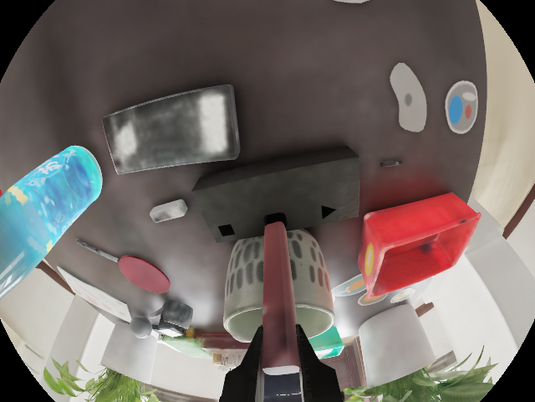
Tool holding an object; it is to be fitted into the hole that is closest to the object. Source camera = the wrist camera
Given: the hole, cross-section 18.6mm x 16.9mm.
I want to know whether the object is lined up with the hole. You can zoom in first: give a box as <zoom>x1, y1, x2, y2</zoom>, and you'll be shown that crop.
<zoom>220, 190, 330, 300</zoom>
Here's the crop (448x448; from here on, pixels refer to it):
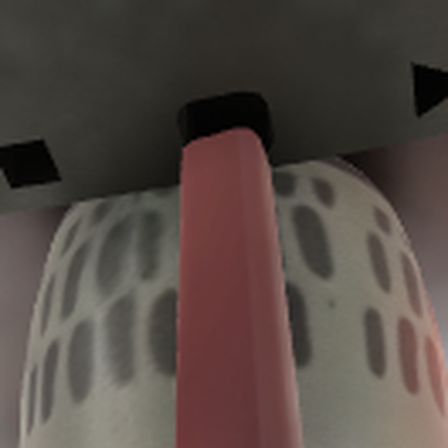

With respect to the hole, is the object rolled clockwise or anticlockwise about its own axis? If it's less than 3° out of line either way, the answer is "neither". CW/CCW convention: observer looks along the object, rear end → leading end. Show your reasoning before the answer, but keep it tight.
Across its leading end, its midline runs from [188, 174] to [264, 152]
Matched to the hole, that would run from [186, 170] to [265, 155]
So it's rolled about 6° anticlockwise
So: Anticlockwise

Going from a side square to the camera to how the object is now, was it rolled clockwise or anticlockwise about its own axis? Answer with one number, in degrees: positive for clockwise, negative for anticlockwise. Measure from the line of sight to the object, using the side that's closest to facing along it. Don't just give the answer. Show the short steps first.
Across its leading end, its midline runs from [188, 174] to [264, 152]
Square to the camera, that would run from [185, 165] to [266, 160]
So it's rolled about 16° anticlockwise
So: -16

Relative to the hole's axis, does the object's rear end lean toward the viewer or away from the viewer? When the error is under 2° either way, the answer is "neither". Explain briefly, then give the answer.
If it were straight, the object would be seen about 41° from end-on
It's seen about 35° from end-on
Its rear end leans 41 - 35 = 6° toward the viewer, so its leading end points away from the viewer
So: Toward

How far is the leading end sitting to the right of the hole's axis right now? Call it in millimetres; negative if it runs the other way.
-0.5

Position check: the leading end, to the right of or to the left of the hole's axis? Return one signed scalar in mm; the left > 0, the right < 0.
0.5

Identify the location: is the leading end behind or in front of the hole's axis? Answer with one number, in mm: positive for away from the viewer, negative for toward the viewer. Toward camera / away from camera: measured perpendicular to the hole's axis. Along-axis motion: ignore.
7.1

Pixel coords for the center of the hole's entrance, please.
[226, 129]

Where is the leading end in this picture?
[226, 163]

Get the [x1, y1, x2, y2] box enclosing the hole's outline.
[176, 91, 274, 163]

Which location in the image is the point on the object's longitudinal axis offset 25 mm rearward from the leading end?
[230, 242]

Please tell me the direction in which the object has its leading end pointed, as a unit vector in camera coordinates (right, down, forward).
[0.00, -0.45, 0.89]

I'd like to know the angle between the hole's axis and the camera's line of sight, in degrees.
39

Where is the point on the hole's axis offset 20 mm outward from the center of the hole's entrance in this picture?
[230, 197]

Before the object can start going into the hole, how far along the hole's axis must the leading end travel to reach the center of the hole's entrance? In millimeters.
2.3 mm

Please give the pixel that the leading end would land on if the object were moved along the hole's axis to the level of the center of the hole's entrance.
[225, 155]
